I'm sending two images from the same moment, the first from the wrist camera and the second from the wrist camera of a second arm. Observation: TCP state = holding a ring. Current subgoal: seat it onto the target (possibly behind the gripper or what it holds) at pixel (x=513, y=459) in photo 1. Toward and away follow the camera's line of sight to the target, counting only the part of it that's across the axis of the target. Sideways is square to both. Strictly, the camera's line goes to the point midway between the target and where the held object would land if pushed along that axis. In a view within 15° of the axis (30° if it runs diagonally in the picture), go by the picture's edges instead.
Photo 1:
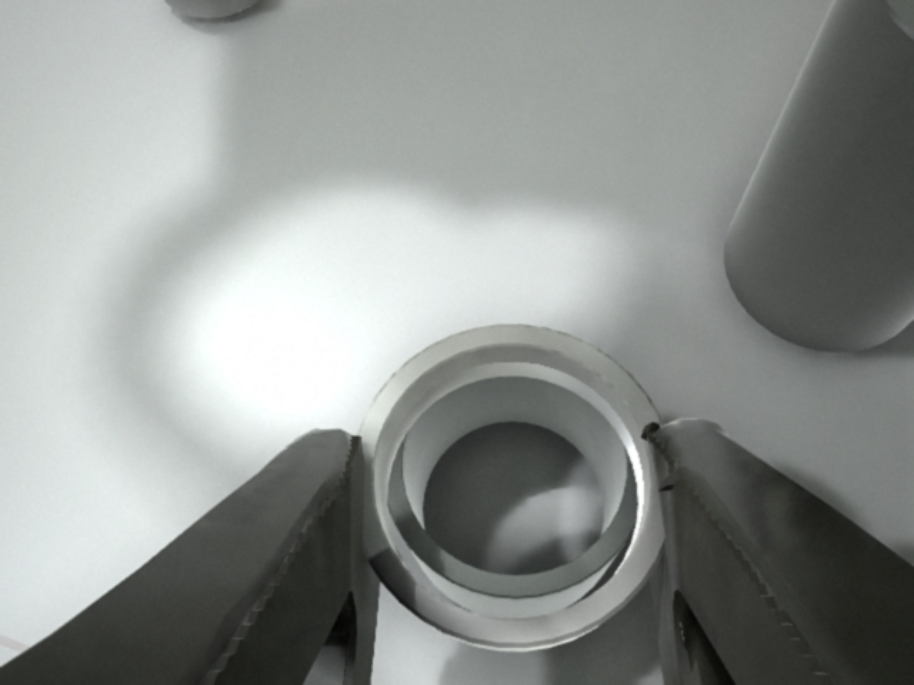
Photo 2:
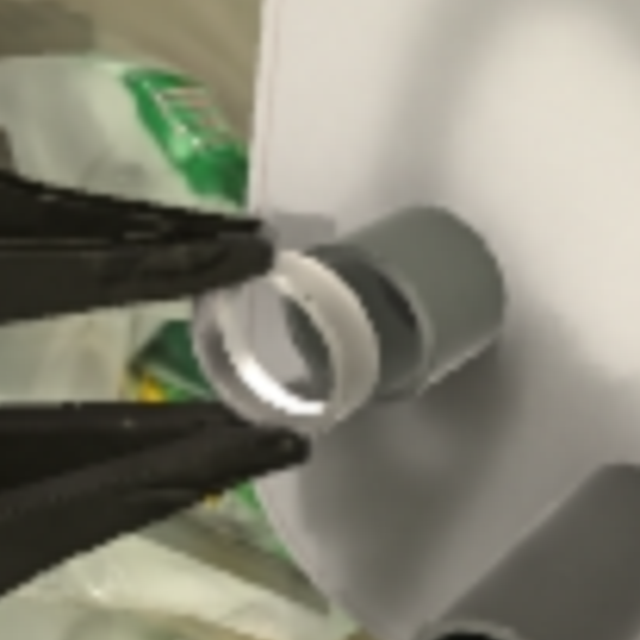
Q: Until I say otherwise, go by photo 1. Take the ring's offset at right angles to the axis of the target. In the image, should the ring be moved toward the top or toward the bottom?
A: Top
